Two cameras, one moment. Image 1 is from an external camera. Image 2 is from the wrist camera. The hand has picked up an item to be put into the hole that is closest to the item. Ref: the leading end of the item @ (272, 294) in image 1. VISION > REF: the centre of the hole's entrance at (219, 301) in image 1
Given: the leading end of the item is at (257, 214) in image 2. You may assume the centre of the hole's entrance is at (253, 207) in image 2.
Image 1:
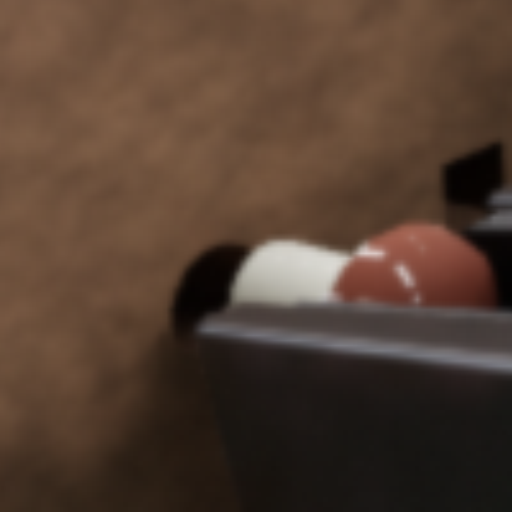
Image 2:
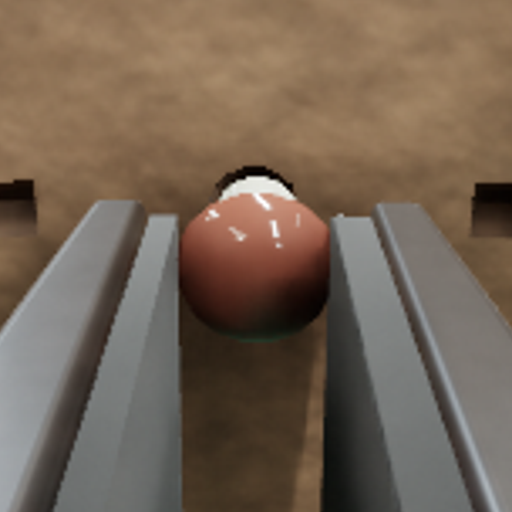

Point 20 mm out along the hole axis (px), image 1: (500, 391)
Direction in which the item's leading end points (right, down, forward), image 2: [-0.01, -0.57, 0.82]
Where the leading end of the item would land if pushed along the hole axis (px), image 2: (257, 191)
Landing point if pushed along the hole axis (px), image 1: (220, 278)
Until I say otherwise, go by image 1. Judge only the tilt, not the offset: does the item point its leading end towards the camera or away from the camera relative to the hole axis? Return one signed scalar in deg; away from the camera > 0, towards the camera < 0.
0
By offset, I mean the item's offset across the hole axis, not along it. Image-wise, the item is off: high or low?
High
